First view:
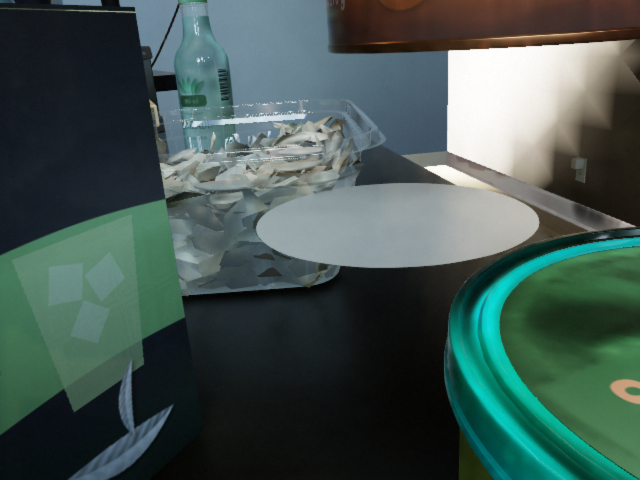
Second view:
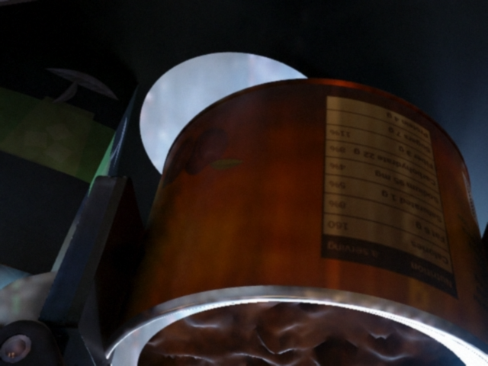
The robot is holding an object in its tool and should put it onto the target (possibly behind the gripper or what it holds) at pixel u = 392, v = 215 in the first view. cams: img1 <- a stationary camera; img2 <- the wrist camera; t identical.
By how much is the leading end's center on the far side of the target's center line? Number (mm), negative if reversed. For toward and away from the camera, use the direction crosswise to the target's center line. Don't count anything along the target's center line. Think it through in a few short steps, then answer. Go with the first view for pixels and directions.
The first view: leading end at [494, 42], target at [392, 215]
The second view: leading end at [310, 203], target at [239, 141]
Let g be the gap along the axis, d the offset away from the first view's camera, and s the offset to the right in the first view
s ≈ 25.3 mm
In the first view it looks 42.9 mm out along the axis: 0.96 g + 0.29 d - 0.03 s = 42.9
In the second view it looks 13.0 mm out along the axis: 0.65 g - 0.76 d - 0.1 s = 13.0
Solving: g = 41.0 mm, d = 14.7 mm
Final answer: 14.7

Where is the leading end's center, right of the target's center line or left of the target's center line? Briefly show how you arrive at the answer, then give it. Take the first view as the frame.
Leading end at [494, 42], target at [392, 215]
Gap along the axis ≈ 41.1 mm
Pushed straight on, it lands at [489, 199]
Its miss has a component of 96.2 px right
Scale that way ≈ 3.8 px/mm
Offset = 96.2 / 3.8 = 25.3 mm
Final answer: Right

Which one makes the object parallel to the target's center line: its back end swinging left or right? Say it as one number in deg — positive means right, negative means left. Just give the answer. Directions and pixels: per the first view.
-1

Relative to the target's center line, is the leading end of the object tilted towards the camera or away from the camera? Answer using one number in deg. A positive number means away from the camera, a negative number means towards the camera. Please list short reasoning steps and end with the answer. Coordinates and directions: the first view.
If it were straight, the object would be seen about 89° from end-on
It's seen about 88° from end-on
Its back end leans 89 - 88 = 1° towards the camera, so its leading end points away from the camera
Final answer: 1
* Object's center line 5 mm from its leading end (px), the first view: [495, 20]
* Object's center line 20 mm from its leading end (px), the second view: [307, 259]
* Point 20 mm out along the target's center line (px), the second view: [231, 180]
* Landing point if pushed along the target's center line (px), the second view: [316, 115]
